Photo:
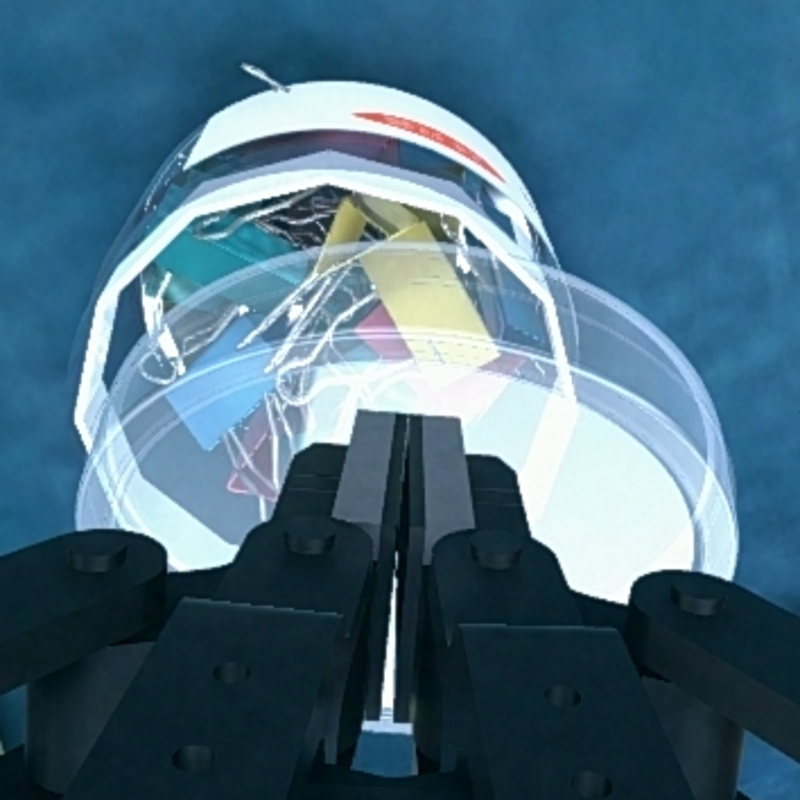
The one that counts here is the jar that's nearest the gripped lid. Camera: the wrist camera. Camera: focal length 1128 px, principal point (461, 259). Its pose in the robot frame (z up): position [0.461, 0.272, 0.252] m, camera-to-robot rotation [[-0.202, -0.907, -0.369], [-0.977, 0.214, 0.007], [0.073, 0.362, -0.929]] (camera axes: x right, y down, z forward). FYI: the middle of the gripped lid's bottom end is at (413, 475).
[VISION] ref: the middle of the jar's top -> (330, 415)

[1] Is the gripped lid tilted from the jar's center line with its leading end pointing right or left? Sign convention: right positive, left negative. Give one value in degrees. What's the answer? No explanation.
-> 5

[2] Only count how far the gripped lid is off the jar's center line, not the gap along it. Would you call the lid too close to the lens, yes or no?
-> Yes

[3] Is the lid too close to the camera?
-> Yes.

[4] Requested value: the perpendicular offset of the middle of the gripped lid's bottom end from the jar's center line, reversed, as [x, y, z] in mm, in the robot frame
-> [1.3, 14.7, 0.0]

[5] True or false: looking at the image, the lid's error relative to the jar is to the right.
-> True

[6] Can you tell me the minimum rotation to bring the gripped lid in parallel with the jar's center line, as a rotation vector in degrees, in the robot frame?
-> [9, 17, 0]

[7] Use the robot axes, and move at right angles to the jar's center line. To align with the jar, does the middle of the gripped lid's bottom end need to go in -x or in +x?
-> +x

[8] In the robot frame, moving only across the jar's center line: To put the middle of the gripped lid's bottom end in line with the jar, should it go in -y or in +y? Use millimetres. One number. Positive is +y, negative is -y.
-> 14.7

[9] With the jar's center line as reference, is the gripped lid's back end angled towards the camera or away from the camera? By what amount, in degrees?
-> Away, 18°

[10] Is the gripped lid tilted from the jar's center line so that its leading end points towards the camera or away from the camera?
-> Towards
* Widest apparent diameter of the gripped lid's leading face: 616 px
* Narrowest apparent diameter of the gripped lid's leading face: 406 px
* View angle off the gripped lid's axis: 50°
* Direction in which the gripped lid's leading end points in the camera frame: [0.02, -0.64, 0.77]
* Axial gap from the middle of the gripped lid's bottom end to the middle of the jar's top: 24.4 mm
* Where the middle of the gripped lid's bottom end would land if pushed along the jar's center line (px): (409, 405)
